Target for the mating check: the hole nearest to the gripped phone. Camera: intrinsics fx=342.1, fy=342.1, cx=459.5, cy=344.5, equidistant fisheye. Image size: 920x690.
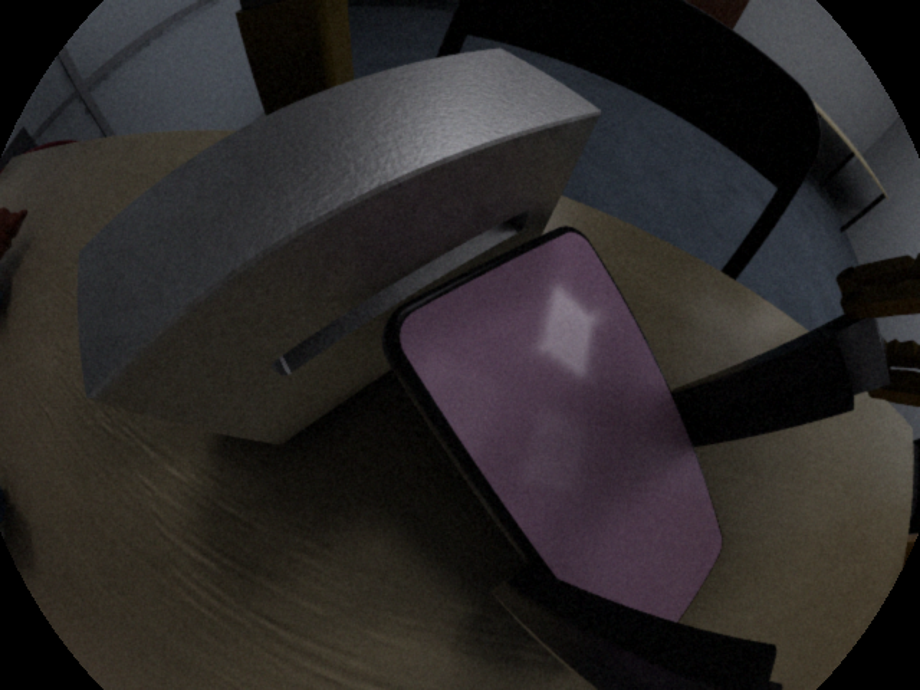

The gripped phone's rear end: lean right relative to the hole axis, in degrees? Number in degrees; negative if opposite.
-7

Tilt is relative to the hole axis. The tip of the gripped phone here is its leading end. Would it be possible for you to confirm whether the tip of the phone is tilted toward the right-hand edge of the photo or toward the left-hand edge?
It is tilted toward the right-hand edge.

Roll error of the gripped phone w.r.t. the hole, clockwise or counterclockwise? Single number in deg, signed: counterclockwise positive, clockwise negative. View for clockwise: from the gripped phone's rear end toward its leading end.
-9
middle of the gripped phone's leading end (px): (490, 261)
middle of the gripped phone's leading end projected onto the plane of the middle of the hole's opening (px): (481, 250)

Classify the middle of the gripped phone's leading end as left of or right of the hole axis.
right
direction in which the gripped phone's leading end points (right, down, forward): [-0.53, -0.85, -0.01]
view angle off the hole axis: 65 degrees
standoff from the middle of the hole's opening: 3.9 mm

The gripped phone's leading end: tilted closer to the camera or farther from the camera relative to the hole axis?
closer

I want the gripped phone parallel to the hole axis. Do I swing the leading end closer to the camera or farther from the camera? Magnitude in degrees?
farther, 11 degrees
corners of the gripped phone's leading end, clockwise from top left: (386, 310), (570, 221), (556, 232), (380, 321)

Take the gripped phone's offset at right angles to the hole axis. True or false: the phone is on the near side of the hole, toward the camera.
False

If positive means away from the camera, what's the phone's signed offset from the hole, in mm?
+12.3 mm
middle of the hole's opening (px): (412, 283)
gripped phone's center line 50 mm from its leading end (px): (585, 417)
